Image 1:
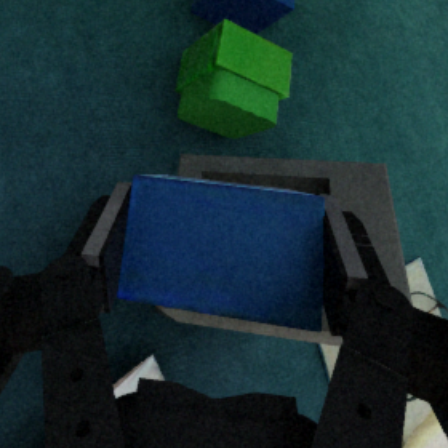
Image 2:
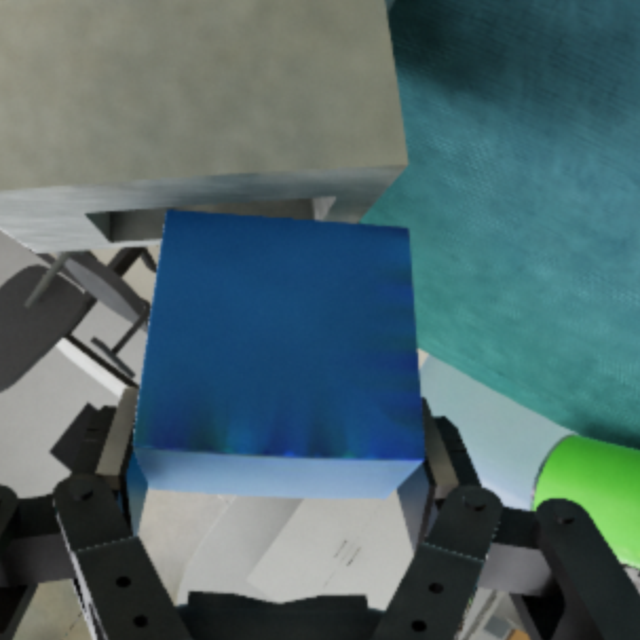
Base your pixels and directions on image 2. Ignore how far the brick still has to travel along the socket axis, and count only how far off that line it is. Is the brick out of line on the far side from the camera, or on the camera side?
On the camera side, 10 mm.
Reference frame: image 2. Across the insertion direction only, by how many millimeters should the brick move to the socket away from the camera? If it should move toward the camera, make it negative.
+10 mm
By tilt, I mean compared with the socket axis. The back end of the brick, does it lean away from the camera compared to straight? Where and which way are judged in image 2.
No
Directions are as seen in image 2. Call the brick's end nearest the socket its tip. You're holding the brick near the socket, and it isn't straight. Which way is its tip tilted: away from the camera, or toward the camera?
away
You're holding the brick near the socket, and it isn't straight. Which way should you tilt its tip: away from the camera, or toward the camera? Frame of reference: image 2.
toward
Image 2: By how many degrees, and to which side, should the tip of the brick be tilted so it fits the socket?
6° to the left
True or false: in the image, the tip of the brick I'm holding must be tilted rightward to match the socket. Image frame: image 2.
False
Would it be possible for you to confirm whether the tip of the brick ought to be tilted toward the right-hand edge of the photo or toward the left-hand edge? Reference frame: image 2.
It ought to be tilted toward the left-hand edge.
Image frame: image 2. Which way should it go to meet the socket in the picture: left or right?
Left
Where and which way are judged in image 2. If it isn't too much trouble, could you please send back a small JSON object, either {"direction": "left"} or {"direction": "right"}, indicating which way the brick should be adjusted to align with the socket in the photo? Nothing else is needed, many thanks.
{"direction": "left"}
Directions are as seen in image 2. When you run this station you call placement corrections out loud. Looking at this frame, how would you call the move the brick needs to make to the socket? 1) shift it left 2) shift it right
1
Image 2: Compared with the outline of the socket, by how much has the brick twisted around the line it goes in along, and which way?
Clockwise, 2°.
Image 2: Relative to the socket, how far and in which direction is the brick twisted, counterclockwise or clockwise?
It's twisted 2° clockwise.
